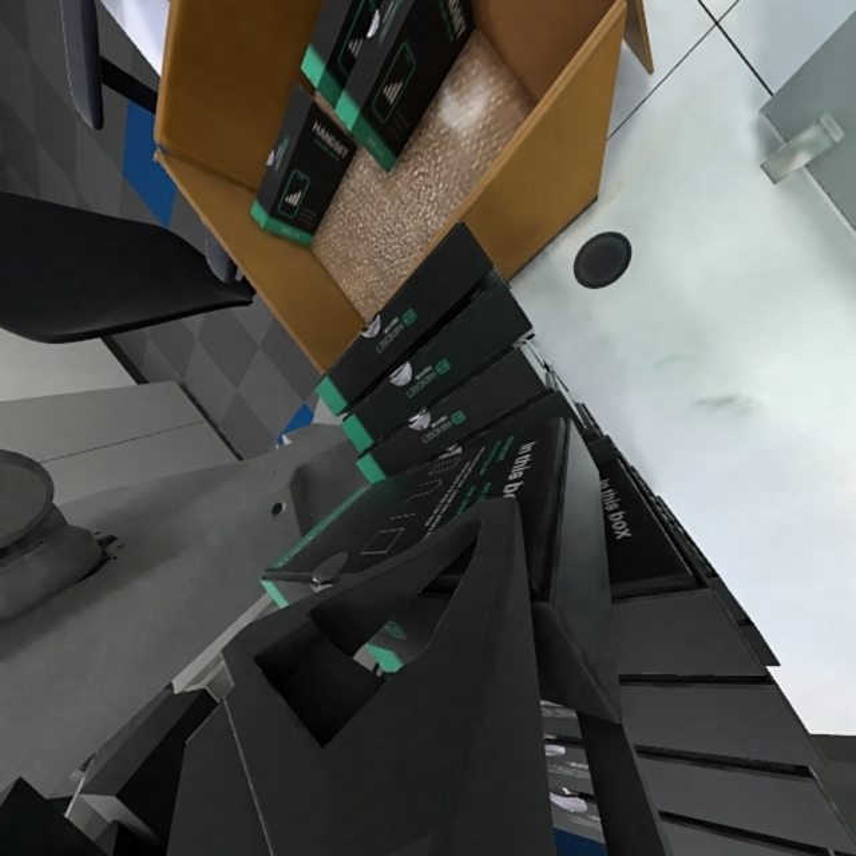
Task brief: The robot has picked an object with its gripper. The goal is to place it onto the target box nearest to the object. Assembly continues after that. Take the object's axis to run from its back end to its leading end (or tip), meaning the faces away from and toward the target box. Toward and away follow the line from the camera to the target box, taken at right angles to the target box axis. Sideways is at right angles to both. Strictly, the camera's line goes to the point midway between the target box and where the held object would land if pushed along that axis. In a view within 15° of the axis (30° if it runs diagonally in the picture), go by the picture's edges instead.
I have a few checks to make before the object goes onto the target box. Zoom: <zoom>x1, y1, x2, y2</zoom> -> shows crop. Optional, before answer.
<zoom>210, 250, 640, 680</zoom>
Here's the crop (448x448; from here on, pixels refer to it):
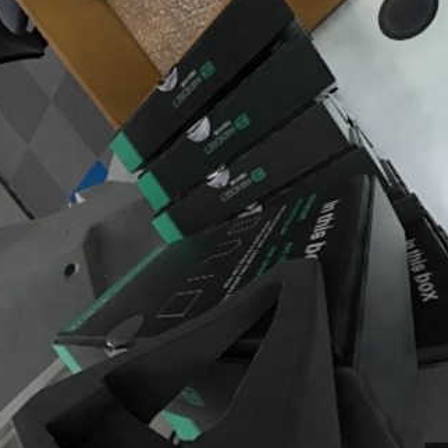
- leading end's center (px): [245, 240]
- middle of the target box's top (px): [262, 227]
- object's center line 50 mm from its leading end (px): [210, 287]
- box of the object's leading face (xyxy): [161, 174, 397, 277]
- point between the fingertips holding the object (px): [333, 312]
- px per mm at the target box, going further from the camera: 1.0
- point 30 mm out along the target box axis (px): [251, 244]
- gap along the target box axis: 33.0 mm
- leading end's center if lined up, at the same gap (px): [250, 246]
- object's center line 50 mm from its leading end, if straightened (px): [218, 282]
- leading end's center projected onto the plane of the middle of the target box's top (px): [257, 221]
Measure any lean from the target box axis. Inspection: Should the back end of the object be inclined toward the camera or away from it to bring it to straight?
The back end should be inclined 9° toward the camera.
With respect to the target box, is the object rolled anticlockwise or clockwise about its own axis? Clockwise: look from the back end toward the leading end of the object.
clockwise
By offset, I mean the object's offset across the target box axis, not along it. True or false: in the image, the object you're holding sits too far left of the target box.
True
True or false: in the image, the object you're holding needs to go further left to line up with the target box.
False
